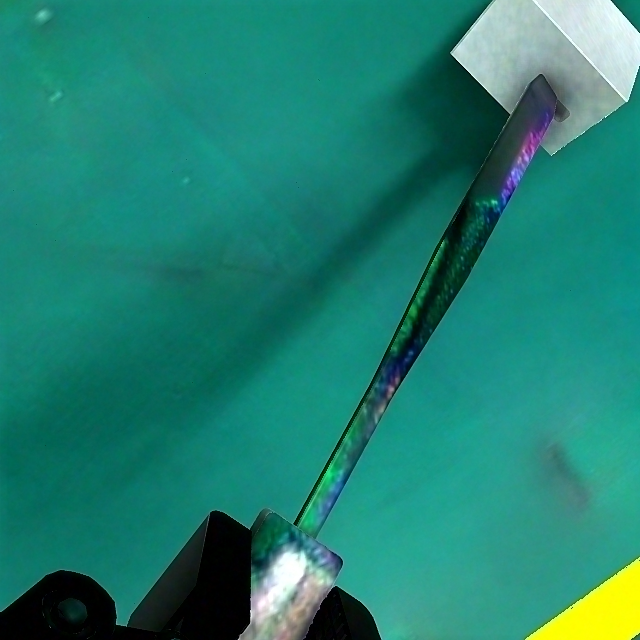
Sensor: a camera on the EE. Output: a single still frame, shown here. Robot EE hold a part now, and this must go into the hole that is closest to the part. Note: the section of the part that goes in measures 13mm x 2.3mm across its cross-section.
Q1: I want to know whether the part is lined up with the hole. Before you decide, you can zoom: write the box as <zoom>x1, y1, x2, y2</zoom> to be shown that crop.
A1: <zoom>430, 10, 640, 220</zoom>
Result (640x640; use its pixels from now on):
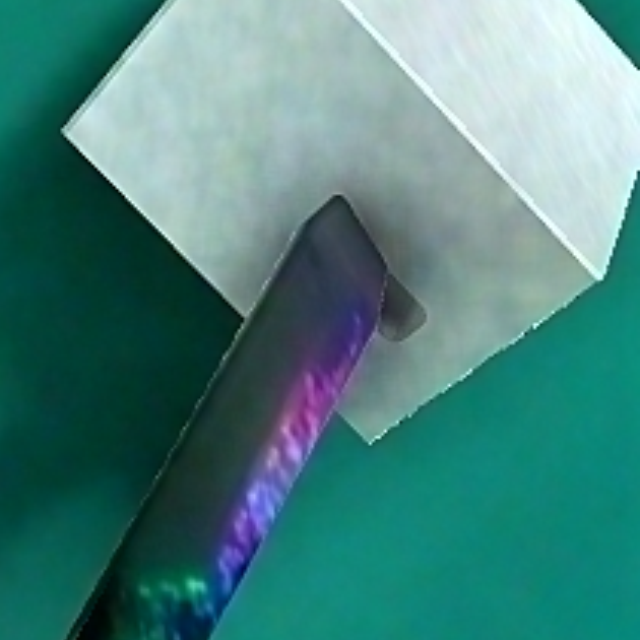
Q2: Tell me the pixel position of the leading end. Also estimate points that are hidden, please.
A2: (358, 237)
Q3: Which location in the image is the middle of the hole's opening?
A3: (363, 281)
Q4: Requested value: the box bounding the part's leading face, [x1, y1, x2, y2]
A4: [326, 191, 389, 281]
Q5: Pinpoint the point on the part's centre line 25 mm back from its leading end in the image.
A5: (282, 375)
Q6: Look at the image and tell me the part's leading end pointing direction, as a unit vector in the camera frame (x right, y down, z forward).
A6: [0.51, -0.75, 0.42]
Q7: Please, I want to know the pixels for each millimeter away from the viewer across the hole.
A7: 10.5
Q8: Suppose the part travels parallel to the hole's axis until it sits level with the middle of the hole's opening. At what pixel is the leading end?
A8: (360, 232)
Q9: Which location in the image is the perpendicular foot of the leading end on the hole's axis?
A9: (361, 286)
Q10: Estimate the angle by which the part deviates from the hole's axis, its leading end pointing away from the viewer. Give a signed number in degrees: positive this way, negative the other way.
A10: -4
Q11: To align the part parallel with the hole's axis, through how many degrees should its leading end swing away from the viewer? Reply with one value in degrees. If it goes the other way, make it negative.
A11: +4
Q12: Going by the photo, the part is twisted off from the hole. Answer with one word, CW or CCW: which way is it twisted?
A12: CW
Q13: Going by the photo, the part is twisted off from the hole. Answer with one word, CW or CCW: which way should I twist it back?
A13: CCW
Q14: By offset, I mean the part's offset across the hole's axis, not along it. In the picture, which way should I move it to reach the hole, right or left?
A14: right
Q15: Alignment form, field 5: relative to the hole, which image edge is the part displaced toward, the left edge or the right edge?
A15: Left edge
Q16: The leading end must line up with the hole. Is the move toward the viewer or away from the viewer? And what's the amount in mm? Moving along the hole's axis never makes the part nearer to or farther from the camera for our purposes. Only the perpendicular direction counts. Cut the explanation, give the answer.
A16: 4 mm away
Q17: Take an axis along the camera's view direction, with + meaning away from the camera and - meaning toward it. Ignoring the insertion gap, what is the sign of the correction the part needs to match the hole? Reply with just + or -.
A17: +
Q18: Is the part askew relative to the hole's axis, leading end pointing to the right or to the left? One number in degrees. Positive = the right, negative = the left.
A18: 0
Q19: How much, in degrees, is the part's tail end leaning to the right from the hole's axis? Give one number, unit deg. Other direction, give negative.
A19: 0
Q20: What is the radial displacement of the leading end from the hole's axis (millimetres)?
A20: 5
